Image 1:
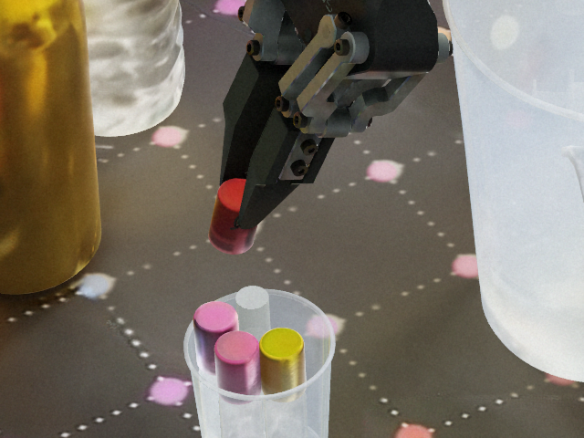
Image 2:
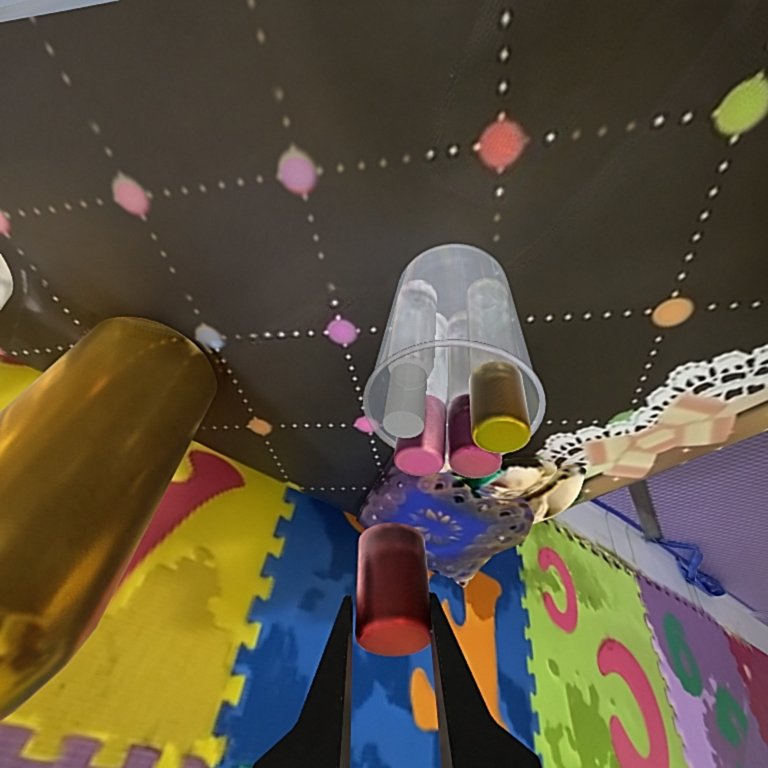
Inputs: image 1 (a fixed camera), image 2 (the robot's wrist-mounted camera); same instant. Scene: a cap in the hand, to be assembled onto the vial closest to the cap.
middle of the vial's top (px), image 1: (252, 297)
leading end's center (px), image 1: (231, 237)
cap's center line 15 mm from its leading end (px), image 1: (237, 209)
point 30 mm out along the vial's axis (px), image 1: (248, 239)
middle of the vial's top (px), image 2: (403, 425)
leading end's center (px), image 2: (391, 542)
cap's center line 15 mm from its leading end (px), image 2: (393, 601)
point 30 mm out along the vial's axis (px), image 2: (393, 517)
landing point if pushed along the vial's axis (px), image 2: (402, 438)
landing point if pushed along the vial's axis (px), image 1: (235, 302)
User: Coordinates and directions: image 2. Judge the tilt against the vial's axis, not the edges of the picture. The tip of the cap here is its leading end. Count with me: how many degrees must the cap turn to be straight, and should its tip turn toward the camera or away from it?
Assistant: 10 degrees, toward the camera.
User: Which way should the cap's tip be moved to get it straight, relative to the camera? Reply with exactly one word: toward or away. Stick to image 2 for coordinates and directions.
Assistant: toward
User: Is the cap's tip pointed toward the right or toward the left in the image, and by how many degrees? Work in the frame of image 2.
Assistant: Toward the left, 7°
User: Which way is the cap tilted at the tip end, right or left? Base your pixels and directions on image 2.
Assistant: Left
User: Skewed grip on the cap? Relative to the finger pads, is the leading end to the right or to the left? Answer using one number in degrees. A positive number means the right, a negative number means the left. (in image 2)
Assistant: 0
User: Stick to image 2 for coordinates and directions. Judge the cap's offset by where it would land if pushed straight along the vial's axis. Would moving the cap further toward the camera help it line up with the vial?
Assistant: Yes
